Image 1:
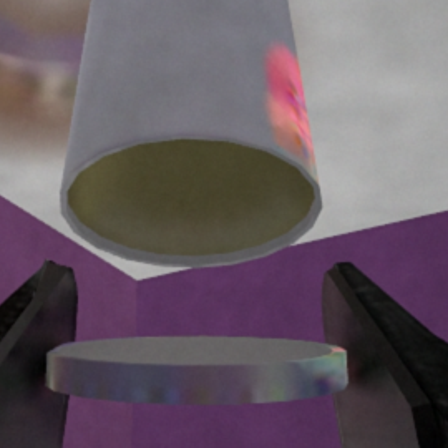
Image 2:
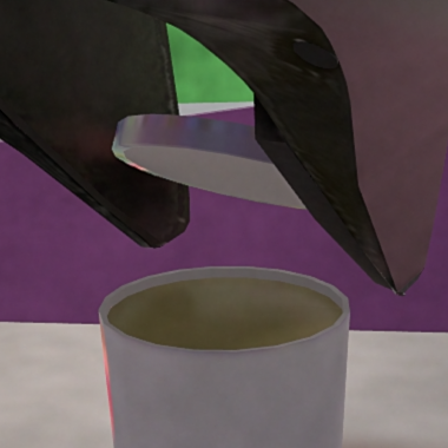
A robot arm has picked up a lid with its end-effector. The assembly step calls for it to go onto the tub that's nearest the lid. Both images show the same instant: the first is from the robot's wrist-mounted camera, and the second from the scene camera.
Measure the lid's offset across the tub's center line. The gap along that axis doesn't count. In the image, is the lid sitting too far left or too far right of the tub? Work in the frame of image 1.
Right
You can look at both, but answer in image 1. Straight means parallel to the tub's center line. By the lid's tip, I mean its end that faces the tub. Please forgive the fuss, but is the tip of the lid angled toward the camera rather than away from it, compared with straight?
Yes
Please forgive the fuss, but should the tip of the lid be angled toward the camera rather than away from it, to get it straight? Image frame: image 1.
No
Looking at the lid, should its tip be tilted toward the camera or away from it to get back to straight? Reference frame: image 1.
away
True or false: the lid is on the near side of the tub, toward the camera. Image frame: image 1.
False
